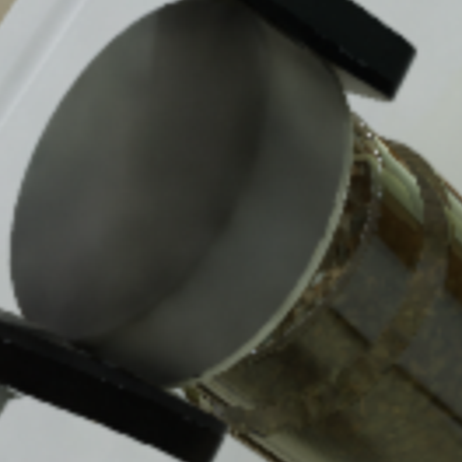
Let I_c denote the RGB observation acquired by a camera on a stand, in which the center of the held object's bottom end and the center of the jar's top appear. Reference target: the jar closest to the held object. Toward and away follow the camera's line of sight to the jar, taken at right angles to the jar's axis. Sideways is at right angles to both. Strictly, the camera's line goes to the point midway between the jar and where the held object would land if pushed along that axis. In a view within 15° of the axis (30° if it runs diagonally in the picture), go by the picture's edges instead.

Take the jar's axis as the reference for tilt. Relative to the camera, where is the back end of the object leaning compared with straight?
Away from the camera
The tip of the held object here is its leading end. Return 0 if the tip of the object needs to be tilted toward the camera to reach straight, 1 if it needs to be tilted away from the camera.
1
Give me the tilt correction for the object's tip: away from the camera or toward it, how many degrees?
Away from the camera, 5°
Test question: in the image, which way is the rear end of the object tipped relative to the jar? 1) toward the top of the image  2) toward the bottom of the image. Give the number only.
2
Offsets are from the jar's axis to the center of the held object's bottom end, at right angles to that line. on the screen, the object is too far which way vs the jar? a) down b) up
a
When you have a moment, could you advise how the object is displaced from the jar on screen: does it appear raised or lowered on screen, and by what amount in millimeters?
Lowered, 1.0 mm
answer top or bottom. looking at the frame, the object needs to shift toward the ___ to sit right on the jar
top
